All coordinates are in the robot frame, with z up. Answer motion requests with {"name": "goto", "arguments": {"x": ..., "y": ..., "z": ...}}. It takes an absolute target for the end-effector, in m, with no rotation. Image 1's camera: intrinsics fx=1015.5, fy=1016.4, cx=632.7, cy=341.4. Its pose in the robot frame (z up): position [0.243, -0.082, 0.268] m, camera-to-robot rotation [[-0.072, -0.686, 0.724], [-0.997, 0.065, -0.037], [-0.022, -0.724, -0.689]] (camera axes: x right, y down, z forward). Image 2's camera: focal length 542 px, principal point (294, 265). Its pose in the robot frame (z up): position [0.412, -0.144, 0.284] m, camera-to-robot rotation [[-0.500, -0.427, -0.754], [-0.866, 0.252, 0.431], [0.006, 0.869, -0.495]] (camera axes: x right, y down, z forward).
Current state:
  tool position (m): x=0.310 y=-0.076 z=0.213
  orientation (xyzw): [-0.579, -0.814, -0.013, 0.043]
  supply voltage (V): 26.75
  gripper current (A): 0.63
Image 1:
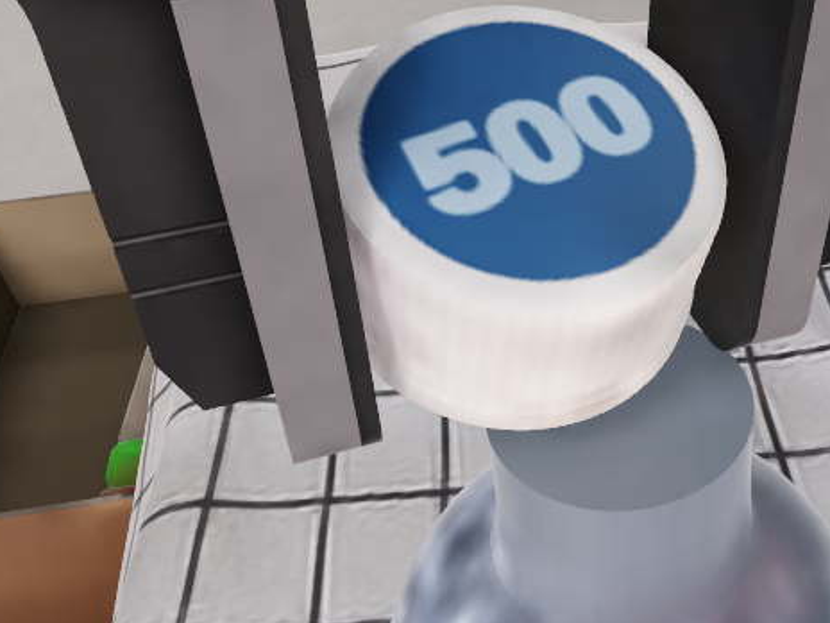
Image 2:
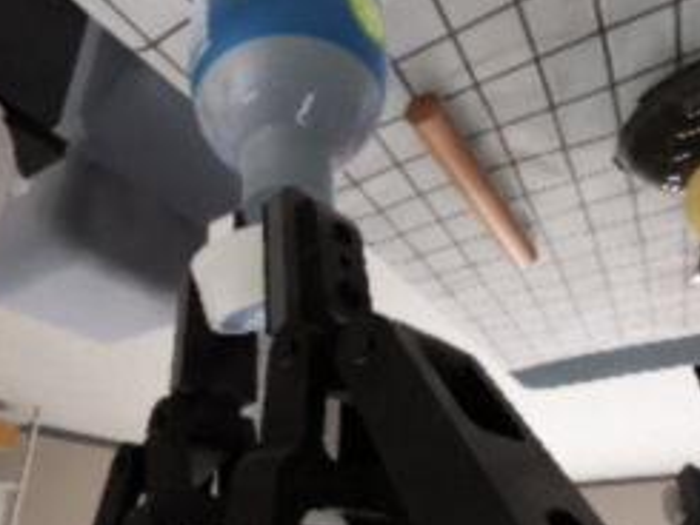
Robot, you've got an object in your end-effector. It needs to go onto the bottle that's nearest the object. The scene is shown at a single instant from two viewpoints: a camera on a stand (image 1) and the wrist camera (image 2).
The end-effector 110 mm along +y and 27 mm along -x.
{"name": "goto", "arguments": {"x": 0.283, "y": 0.034, "z": 0.213}}
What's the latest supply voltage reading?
26.75 V
